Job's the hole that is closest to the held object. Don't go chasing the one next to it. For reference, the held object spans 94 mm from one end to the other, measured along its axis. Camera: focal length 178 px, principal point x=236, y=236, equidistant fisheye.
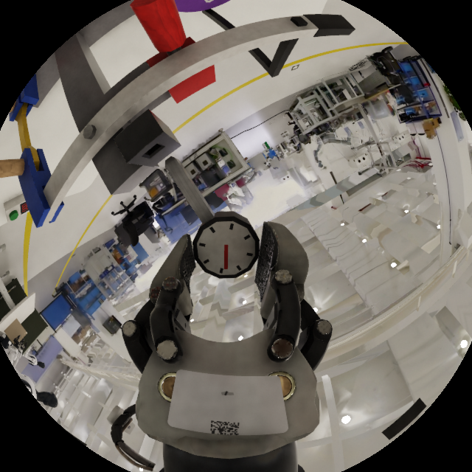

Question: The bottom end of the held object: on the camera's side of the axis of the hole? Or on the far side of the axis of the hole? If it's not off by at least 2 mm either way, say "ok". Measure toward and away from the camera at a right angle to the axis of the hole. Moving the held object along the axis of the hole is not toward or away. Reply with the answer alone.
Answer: far side
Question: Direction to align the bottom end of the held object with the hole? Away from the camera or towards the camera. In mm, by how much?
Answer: towards, 8.6 mm
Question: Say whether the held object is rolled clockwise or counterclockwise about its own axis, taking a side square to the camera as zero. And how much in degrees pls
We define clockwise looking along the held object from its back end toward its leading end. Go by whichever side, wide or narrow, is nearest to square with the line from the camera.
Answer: Unclear from this view: probably between 4° clockwise and 31° counterclockwise. A closer look or another angle would help.
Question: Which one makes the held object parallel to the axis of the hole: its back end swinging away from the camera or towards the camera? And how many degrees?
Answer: 0°
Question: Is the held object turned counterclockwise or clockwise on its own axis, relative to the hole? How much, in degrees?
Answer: Hard to tell from this view: somewhere between 25° clockwise and 10° counterclockwise. A closer look or another angle would help.
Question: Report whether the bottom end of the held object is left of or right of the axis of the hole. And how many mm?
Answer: right, 5.8 mm
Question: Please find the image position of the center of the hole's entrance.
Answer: x=153, y=151
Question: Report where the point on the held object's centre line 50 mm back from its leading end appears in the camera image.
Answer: x=208, y=218
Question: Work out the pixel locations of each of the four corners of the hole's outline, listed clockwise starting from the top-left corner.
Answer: x=142, y=156, x=157, y=143, x=164, y=146, x=150, y=158
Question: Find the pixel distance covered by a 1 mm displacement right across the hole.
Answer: 1.6
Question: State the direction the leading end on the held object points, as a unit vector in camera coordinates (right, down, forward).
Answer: [-0.53, -0.80, -0.28]
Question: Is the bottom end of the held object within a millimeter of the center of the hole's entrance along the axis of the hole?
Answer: no
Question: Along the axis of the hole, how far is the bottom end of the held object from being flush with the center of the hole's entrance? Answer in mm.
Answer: 7.9 mm
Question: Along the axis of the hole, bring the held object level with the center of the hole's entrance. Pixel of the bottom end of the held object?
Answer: x=163, y=149
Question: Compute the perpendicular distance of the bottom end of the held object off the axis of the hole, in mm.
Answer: 10.4 mm
